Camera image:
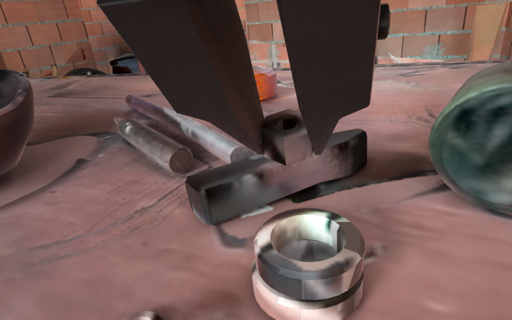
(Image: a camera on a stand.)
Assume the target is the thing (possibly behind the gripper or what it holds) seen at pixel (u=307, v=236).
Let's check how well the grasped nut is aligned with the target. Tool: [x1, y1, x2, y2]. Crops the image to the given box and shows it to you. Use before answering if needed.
[170, 80, 410, 320]
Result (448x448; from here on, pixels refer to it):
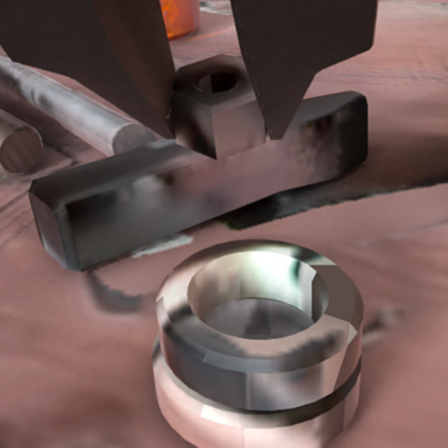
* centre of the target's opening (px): (257, 291)
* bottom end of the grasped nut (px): (223, 131)
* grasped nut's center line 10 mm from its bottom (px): (217, 78)
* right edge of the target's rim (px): (327, 290)
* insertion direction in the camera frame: [0.09, 0.91, 0.41]
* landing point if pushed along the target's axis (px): (232, 302)
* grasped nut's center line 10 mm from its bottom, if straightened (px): (220, 70)
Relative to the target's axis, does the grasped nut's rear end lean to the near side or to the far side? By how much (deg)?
15° to the near side
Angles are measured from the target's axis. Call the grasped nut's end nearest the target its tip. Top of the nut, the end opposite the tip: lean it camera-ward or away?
Away
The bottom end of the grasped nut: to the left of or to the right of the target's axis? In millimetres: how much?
4.5 mm left
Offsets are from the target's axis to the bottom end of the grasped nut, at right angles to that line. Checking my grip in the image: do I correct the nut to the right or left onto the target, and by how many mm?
Right, 4.5 mm
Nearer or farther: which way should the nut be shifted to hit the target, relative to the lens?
Farther
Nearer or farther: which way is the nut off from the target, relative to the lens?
Nearer
